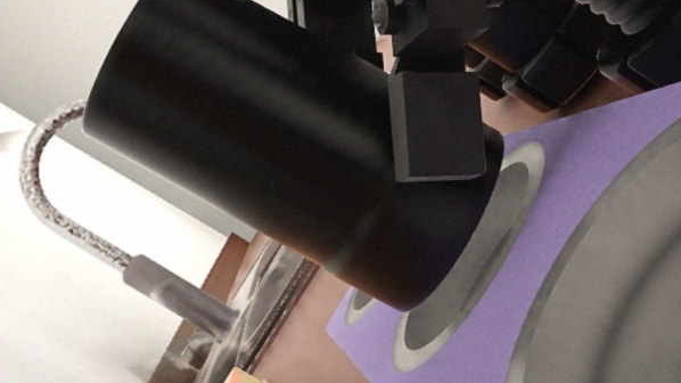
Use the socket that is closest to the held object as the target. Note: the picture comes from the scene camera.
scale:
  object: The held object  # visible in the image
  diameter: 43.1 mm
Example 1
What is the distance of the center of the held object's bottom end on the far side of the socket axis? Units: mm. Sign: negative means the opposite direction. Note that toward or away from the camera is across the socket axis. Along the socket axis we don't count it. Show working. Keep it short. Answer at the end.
Leading end at (449, 221), socket at (463, 254)
Gap along the axis ≈ 6.8 mm
Pushed straight in, it lands at (475, 238)
Its miss has a component of 1.8 px to the near side
Scale that way ≈ 1.16 px/mm
Offset = 1.8 / 1.16 = 1.6 mm
Answer: -1.6
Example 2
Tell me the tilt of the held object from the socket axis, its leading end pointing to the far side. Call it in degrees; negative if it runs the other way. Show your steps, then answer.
If it were straight, the held object would be seen about 78° from end-on
It's seen about 76° from end-on
Its tail end leans 78 - 76 = 2° to the near side, so its leading end points to the far side
Answer: +2
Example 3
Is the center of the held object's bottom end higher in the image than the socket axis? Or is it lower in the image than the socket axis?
Higher
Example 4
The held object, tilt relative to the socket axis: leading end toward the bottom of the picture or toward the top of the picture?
Up
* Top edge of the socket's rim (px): (521, 161)
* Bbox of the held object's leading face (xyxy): [397, 131, 506, 313]
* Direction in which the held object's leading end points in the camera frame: [0.87, 0.48, 0.11]
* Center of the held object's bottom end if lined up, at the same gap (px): (437, 237)
